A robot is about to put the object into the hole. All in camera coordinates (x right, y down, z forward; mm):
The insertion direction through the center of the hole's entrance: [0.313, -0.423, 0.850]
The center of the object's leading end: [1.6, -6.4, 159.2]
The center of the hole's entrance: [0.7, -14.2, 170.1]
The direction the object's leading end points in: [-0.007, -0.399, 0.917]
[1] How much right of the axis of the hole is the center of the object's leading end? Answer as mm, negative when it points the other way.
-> 5
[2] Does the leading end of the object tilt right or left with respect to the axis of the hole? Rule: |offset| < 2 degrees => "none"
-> left
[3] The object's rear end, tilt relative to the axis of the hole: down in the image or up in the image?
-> up
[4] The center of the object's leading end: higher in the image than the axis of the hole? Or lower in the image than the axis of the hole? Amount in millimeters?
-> 2 mm lower
